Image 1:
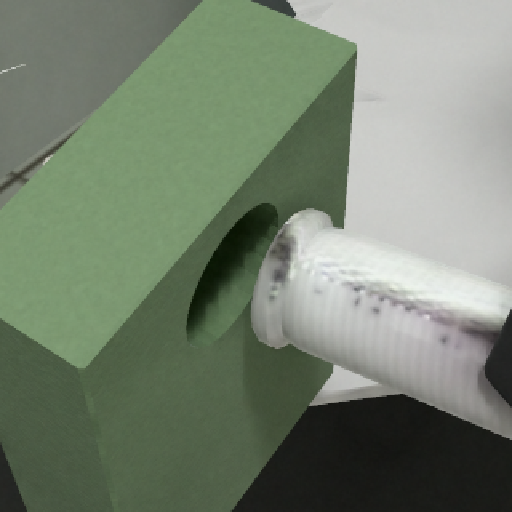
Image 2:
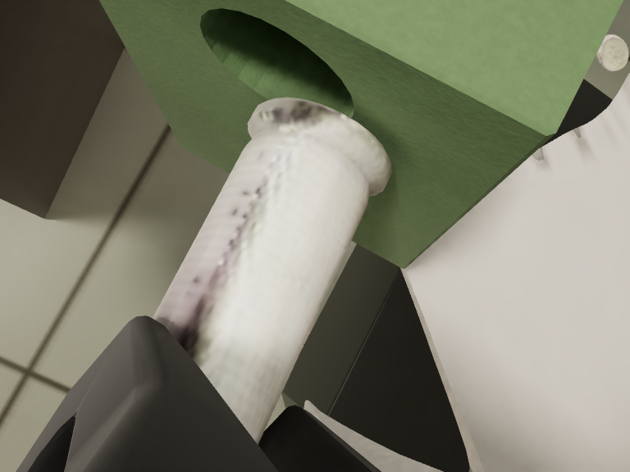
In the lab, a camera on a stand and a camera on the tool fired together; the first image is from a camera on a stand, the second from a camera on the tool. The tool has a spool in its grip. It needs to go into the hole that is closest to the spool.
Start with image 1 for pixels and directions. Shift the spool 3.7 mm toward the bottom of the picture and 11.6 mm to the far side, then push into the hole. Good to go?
Not yet. That move goes the wrong way. Tilt the spool's back end 7° toward the bottom of the picture, pivoting on its leading end. Move the spool 3.7 mm toward the bottom of the picture and 11.6 mm to the near side. Then slide it straight in.
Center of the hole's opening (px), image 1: (233, 276)
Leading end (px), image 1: (283, 274)
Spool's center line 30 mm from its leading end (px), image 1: (480, 348)
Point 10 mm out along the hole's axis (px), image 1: (294, 309)
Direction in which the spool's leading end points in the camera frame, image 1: [-0.80, -0.30, 0.52]
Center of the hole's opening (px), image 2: (276, 71)
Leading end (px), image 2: (324, 140)
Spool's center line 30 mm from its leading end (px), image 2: (233, 330)
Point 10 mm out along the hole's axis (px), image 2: (238, 133)
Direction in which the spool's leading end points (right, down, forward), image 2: [0.40, -0.87, 0.28]
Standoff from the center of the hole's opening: 2.5 mm
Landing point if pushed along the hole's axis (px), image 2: (332, 125)
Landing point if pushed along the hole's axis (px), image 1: (268, 266)
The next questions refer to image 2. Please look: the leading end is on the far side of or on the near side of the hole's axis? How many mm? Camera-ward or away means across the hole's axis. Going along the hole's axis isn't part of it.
Far side, 6.3 mm
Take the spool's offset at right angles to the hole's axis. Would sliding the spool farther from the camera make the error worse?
Yes
